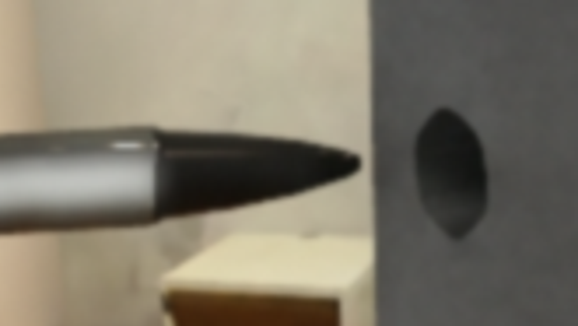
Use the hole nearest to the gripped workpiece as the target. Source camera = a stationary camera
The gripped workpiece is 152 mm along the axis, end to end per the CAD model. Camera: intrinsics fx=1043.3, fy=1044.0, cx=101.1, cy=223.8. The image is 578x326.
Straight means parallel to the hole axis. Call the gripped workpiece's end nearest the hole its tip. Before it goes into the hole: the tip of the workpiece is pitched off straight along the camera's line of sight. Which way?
Toward the lens
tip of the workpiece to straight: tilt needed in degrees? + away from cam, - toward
+14°
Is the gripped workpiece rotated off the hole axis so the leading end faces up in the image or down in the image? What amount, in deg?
Down, 6 deg
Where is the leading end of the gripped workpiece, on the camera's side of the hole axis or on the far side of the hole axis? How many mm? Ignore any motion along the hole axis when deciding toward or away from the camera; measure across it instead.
Far side, 0.5 mm
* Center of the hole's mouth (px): [449, 174]
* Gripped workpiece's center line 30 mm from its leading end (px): [31, 180]
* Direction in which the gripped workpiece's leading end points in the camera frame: [1.00, -0.05, 0.02]
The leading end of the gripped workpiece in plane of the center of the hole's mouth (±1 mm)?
No
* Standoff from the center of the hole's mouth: 8.7 mm
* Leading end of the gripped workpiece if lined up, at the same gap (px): [365, 188]
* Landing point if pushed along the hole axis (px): [442, 150]
